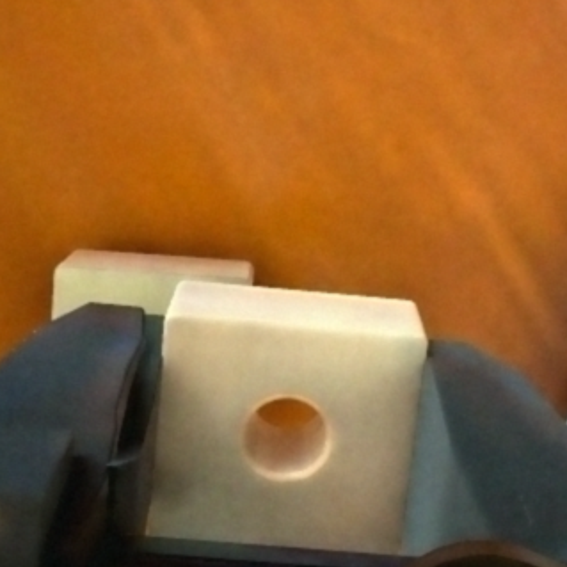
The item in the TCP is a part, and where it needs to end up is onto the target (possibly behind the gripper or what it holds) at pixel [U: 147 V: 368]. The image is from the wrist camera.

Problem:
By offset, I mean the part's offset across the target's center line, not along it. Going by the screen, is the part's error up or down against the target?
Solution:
The error is up on the screen.
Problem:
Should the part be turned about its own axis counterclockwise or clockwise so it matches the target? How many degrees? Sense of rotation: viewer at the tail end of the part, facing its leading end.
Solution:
counterclockwise, 1°
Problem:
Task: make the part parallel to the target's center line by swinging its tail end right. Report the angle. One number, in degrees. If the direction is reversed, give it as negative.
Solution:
+1
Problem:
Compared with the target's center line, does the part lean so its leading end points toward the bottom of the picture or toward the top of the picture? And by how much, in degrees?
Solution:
up, 6°
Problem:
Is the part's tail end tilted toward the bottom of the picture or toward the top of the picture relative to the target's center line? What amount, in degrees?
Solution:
down, 6°
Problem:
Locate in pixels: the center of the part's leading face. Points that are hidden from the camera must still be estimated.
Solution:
[287, 394]
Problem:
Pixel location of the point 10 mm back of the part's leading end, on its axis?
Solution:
[286, 425]
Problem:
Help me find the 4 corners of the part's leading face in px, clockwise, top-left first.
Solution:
[178, 277], [417, 299], [391, 505], [161, 487]
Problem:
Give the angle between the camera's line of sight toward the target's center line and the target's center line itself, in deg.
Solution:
16°
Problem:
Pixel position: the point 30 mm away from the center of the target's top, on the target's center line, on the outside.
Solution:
[118, 431]
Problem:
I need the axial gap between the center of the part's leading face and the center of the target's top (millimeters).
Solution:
22.9 mm
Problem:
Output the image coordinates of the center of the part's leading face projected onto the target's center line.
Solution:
[126, 413]
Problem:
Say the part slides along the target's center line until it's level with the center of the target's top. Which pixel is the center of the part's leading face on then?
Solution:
[287, 352]
